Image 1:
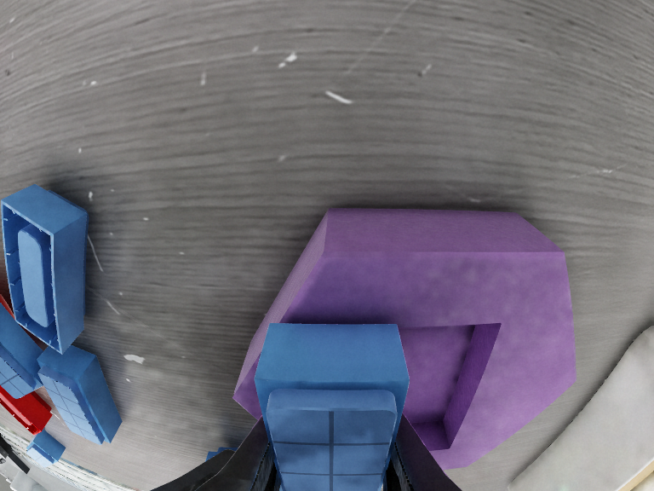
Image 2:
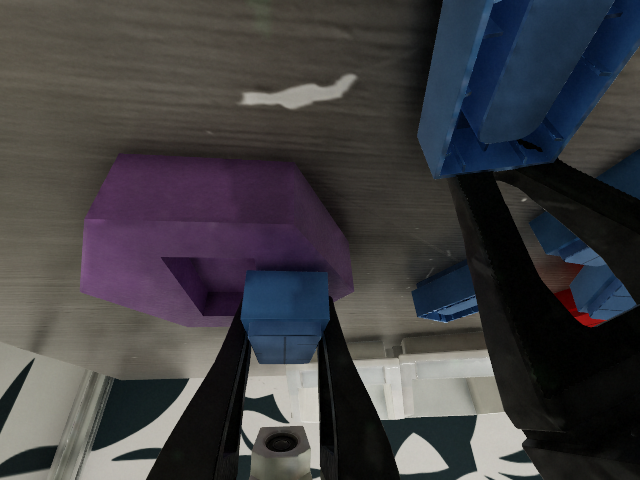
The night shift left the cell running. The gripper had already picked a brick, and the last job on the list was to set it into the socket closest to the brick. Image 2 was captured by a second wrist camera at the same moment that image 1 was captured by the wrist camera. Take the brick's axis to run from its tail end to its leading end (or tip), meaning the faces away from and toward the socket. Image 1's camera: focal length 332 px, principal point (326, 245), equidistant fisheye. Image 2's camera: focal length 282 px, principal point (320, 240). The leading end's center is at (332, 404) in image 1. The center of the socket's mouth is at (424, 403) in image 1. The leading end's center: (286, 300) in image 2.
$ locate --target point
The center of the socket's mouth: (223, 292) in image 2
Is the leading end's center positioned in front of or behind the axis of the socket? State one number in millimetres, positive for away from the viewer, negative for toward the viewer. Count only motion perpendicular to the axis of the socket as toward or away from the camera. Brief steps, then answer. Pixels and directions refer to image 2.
Image 2: leading end at (286, 300), socket at (223, 292)
Image 1: leading end at (332, 404), socket at (424, 403)
Let g be the gap along the axis, d the offset away from image 2's camera, and s the offset to the right in image 2
s ≈ 29.6 mm
In image 2 it looks 0.9 mm out along the axis: 0.92 g + 0.38 d - 0.04 s = 0.9
In image 1 it looks -5.4 mm out along the axis: 0.81 g - 0.53 d - 0.24 s = -5.4
Solving: g = 2.2 mm, d = 0.2 mm
Final answer: 0.2
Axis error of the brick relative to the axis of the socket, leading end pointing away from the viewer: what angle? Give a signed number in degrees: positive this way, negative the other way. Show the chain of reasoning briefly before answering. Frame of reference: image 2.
If it were straight, the brick would be seen about 68° from end-on
It's seen about 69° from end-on
Its tail end leans 69 - 68 = 1° away from the viewer, so its leading end points toward the viewer
Final answer: -1
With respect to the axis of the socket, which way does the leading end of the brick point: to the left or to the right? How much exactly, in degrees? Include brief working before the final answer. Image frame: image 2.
Leading end at (286, 300)
20 mm back along its center line: (285, 342)
If it were straight, that would be at (285, 342)
The difference has a component of 0.6 px to the left
At about 2.23 px/mm, that's 0.6 / 2.23 = 0.3 mm
Its tail end leans asin(0.3 / 20) = 1° that way, so its leading end points to the right
Final answer: 1° right
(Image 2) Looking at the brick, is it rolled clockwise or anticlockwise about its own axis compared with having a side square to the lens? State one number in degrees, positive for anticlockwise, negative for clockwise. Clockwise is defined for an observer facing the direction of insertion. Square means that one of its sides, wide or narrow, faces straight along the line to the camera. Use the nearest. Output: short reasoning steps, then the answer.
Across its leading end, its midline runs from (253, 299) to (319, 300)
Square to the camera, that would run from (253, 299) to (319, 300)
So it's rolled about 0°
Final answer: 0
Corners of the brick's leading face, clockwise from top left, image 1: (268, 322), (397, 323), (375, 454), (289, 453)
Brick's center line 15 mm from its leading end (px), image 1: (331, 445)
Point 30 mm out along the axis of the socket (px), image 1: (440, 486)
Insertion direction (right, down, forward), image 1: [0.04, -0.43, 0.90]
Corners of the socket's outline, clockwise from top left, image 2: (160, 257), (254, 258), (264, 315), (203, 316)
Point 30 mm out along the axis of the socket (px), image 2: (213, 361)
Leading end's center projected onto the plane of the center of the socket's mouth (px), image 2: (286, 295)
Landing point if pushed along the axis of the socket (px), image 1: (332, 398)
